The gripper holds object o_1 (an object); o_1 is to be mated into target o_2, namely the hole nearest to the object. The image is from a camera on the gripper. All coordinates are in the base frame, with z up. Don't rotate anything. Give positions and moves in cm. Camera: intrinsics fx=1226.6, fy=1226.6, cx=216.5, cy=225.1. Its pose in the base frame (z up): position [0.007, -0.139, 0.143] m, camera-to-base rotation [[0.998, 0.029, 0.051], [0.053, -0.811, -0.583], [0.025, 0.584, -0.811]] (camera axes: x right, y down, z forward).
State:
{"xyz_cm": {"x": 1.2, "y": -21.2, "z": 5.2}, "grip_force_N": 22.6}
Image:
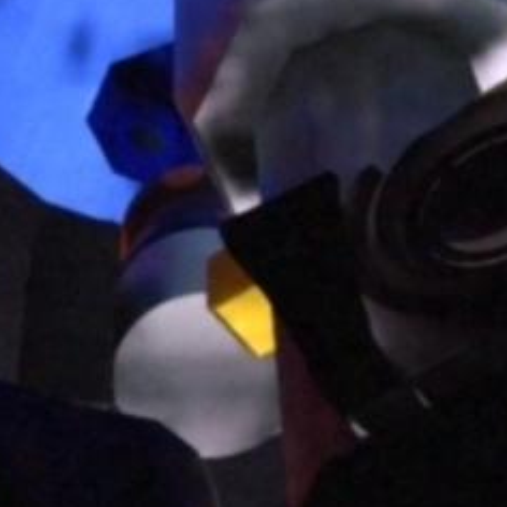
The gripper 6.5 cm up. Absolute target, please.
{"x": 1.2, "y": -21.2, "z": 11.7}
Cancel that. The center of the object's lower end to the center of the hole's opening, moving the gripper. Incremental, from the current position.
{"x": -0.3, "y": 1.1, "z": -0.6}
